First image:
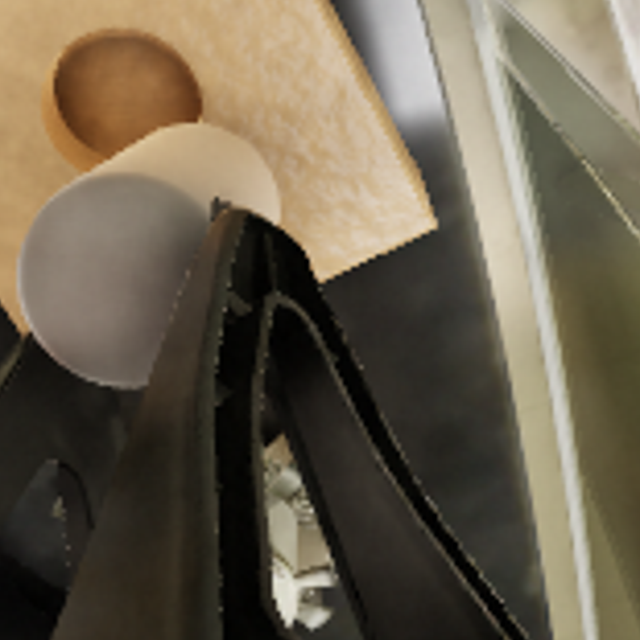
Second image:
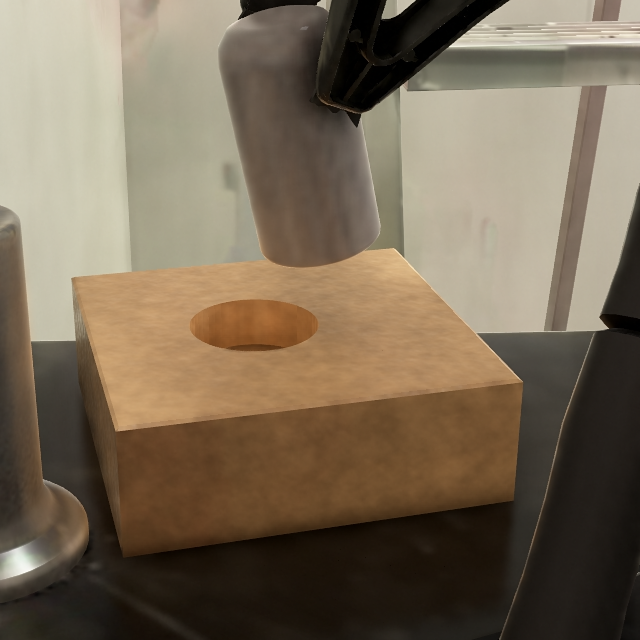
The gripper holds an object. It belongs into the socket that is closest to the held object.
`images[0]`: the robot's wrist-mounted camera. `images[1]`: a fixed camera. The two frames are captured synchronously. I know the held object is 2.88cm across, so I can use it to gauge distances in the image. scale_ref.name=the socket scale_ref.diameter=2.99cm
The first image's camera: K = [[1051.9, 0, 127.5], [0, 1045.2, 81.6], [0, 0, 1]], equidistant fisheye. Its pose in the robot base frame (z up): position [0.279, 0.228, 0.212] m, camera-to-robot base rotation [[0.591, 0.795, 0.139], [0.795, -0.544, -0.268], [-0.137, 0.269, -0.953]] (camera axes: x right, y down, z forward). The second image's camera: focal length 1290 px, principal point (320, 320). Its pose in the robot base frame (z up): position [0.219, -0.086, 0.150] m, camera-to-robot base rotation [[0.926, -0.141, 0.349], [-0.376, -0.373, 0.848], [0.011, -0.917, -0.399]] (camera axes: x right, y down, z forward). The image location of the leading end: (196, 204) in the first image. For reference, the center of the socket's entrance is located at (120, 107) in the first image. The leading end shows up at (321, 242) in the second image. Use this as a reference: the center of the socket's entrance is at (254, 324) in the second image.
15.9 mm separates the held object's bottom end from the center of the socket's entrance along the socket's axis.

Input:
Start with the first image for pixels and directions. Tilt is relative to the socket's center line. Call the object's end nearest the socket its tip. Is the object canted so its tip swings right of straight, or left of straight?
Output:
Right

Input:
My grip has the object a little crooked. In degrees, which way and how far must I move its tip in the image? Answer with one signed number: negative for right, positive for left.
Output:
10°

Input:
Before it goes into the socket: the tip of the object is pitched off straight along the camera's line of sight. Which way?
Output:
Away from the lens

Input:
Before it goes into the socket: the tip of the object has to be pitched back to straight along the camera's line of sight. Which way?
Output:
Toward the lens

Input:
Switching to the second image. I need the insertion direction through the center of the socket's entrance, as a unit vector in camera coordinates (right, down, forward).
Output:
[-0.01, 0.92, 0.40]

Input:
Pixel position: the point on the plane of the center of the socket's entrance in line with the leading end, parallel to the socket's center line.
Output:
(320, 304)

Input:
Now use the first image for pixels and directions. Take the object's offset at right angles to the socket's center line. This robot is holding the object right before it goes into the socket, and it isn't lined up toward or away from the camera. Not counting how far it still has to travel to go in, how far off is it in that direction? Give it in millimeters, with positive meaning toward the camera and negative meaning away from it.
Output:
-7.0 mm

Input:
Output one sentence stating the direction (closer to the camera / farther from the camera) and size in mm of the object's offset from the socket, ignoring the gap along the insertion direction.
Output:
The object is 7.0 mm farther from the camera.

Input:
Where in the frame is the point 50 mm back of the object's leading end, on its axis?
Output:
(119, 286)

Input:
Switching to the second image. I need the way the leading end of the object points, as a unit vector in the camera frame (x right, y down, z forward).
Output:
[0.18, 0.87, 0.46]

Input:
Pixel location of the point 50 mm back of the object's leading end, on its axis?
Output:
(279, 37)

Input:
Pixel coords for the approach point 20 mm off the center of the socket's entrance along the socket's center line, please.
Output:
(253, 243)

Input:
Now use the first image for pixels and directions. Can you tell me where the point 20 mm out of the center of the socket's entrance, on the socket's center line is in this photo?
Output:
(103, 142)

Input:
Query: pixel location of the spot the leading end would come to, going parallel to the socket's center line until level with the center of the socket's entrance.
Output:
(203, 172)

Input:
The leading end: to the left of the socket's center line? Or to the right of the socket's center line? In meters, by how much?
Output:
right, 0.0182 m

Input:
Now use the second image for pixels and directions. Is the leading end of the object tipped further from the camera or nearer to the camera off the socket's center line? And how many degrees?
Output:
further, 4°

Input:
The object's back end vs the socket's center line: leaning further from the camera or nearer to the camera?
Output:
nearer

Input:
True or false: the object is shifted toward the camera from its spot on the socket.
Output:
False

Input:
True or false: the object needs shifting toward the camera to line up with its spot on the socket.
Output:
True
